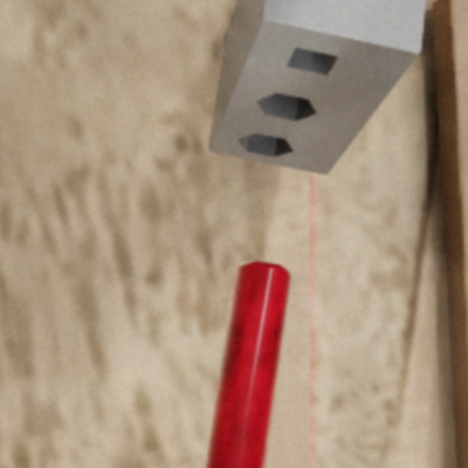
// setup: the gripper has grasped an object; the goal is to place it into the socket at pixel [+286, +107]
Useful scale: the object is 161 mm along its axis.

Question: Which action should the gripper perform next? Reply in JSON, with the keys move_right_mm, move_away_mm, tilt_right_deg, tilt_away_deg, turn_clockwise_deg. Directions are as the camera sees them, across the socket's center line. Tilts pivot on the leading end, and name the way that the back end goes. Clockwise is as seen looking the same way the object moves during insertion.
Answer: {"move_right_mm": 0.1, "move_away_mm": 9.5, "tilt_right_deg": 1, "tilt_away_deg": -6, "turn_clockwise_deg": 0}

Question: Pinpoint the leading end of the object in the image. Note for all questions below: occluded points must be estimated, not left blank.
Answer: (264, 265)

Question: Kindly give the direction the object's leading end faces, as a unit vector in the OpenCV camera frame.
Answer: [0.14, -0.96, 0.24]

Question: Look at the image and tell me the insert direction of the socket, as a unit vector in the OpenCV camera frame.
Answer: [0.12, -0.93, 0.34]

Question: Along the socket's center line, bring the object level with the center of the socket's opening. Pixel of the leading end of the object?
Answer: (289, 85)
